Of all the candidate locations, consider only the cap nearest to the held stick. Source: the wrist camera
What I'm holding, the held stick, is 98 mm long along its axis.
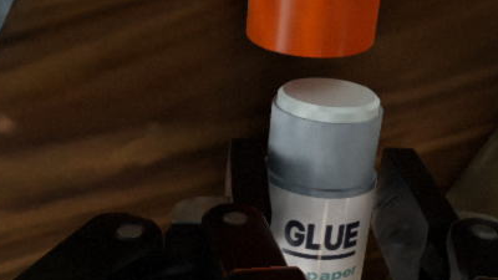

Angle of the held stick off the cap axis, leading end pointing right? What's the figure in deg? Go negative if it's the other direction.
0
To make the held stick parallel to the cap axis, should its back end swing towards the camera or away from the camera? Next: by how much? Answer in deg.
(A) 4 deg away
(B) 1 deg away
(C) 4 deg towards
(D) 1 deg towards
A
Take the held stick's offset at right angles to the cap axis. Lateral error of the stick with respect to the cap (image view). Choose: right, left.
Right
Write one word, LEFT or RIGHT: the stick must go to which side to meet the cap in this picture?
LEFT
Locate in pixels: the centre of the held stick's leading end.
(329, 90)
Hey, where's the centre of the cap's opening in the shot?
(309, 36)
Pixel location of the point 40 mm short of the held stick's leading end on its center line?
(309, 247)
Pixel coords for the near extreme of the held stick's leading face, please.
(328, 107)
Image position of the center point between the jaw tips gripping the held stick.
(313, 179)
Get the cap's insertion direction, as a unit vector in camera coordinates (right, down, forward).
[0.03, -0.88, -0.47]
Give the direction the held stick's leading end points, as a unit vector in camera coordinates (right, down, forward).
[0.05, -0.91, -0.41]
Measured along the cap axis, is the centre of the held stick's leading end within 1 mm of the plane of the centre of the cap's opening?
no
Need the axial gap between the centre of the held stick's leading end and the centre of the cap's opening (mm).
12 mm
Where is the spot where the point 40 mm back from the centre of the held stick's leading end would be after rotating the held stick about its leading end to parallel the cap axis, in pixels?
(310, 242)
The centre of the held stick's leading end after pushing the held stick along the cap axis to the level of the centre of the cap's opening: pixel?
(335, 40)
